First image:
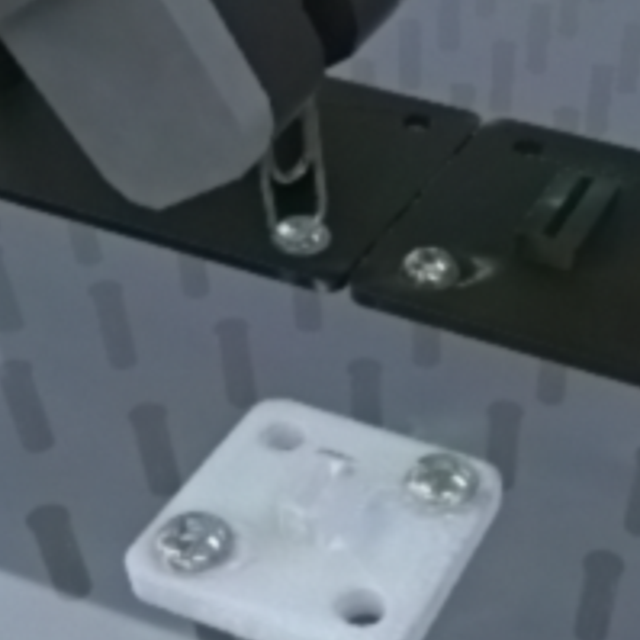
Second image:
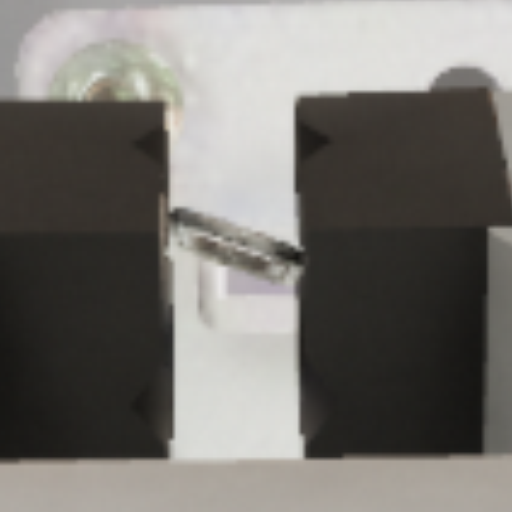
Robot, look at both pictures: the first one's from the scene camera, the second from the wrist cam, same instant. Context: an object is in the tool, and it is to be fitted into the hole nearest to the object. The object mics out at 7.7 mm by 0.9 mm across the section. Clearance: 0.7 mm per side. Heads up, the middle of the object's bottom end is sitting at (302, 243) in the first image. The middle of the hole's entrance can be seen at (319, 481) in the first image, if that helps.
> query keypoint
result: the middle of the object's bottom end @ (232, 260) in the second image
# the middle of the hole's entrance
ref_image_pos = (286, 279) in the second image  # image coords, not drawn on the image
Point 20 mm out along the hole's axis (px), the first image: (307, 357)
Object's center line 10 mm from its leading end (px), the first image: (290, 158)
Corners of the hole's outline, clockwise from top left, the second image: (216, 264), (356, 260), (357, 294), (217, 297)
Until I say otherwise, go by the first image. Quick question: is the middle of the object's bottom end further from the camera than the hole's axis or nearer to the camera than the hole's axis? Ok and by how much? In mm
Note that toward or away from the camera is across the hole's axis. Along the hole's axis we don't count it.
Further, 0.2 mm
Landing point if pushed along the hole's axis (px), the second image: (279, 273)
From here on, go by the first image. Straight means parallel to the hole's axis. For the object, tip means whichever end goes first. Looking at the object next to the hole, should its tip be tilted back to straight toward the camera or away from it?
Its tip should be tilted back toward the camera.
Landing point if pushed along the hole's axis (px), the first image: (324, 480)
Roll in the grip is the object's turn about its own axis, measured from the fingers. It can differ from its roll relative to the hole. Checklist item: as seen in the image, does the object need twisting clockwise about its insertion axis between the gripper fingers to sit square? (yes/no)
No
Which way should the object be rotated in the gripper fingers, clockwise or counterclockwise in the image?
Counterclockwise
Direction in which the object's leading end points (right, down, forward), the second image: [0.03, 0.18, 0.98]
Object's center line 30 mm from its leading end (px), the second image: (230, 235)
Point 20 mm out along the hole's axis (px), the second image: (262, 273)
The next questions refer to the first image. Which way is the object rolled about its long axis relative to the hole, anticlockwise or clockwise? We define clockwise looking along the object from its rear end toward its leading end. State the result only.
Clockwise
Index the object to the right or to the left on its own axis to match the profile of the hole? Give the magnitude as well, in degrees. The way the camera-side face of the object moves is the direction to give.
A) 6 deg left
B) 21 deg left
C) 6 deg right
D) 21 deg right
D
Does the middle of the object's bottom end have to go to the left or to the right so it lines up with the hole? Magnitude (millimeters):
Left, 0.6 mm
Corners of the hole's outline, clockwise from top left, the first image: (329, 456), (344, 461), (310, 507), (294, 502)
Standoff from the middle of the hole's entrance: 34.8 mm
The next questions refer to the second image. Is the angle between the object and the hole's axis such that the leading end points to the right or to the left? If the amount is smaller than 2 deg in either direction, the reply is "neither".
Left
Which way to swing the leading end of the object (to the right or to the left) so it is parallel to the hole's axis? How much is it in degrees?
Right, 5 deg
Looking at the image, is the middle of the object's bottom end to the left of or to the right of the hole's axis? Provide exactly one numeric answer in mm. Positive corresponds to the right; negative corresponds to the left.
-0.5
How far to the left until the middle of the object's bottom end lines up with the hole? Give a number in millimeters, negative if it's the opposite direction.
-0.5
